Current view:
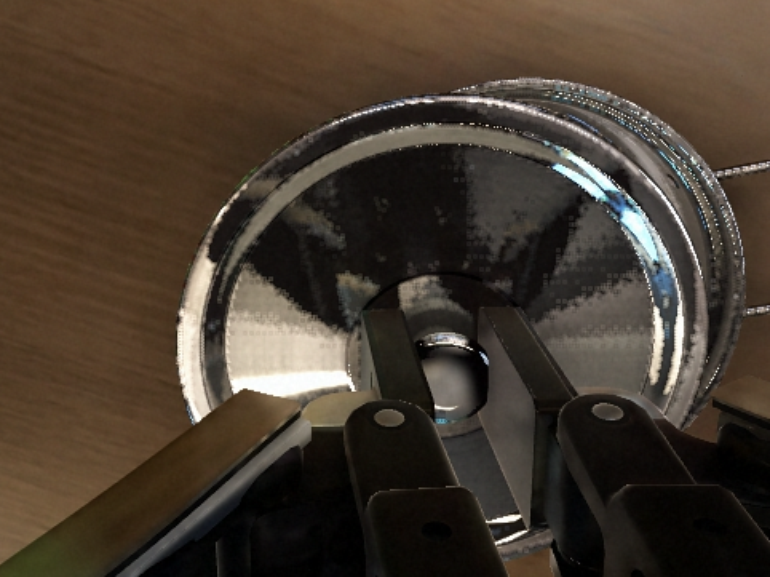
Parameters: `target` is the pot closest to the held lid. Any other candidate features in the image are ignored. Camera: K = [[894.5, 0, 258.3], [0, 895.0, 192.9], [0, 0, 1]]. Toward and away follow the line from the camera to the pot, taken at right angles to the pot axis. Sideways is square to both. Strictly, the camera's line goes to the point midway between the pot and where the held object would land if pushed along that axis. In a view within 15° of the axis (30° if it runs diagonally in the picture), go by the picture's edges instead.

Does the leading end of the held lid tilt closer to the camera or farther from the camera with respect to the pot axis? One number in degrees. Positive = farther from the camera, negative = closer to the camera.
-5
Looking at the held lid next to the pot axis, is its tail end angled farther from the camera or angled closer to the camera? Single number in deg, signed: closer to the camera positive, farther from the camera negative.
-5
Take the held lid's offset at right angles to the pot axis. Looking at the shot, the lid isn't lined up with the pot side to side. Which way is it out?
Left
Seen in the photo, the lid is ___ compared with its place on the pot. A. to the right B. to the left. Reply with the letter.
B
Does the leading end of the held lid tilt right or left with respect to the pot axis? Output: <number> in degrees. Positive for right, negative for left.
4
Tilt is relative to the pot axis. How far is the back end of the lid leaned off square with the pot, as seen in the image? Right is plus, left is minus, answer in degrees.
-4°
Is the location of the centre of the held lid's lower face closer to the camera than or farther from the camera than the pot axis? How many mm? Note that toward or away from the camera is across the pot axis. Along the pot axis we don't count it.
12.7 mm closer
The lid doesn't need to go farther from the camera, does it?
Yes, it does.
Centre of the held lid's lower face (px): [436, 348]
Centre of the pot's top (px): [516, 303]
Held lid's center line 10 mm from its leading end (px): [444, 374]
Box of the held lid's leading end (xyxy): [177, 91, 702, 563]
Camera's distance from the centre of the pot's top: 20.9 cm
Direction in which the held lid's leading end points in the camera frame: [0.04, -0.31, 0.95]
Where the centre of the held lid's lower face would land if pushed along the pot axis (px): [414, 297]
